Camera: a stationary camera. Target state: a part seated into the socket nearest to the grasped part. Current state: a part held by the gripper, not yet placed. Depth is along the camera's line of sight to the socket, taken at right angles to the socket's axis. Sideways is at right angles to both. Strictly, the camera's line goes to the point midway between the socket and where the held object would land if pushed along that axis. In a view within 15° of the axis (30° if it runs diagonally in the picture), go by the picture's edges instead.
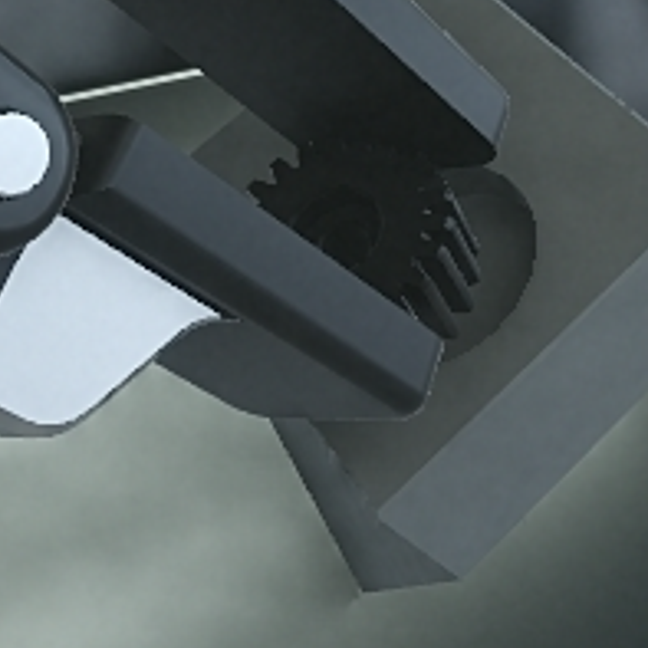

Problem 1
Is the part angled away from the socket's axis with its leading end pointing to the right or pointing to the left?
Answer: left
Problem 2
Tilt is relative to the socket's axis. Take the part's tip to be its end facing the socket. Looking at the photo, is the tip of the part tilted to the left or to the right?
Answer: To the left.
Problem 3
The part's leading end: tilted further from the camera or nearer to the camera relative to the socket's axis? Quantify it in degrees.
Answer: 6.0° further
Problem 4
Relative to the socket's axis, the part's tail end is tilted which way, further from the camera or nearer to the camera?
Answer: nearer
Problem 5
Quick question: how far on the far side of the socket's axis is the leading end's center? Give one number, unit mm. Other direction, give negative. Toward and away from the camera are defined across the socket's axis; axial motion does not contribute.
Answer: -3.9
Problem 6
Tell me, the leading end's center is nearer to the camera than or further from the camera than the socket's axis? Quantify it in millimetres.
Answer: 3.9 mm nearer
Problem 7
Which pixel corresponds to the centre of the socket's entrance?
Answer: [430, 261]
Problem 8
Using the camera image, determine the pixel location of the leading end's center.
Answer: [372, 287]
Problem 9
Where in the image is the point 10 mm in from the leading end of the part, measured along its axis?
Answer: [339, 239]
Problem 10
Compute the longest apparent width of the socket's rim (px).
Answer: 232
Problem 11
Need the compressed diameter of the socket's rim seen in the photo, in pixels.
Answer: 181
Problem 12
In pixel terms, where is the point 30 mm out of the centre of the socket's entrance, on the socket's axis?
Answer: [299, 107]
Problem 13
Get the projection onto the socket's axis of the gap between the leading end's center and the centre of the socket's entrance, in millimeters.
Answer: 8.7
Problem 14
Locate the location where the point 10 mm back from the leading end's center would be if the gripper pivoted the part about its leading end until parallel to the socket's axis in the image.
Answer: [326, 239]
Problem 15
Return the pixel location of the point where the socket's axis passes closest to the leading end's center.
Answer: [397, 221]
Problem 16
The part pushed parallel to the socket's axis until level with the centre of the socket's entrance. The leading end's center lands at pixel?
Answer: [407, 324]
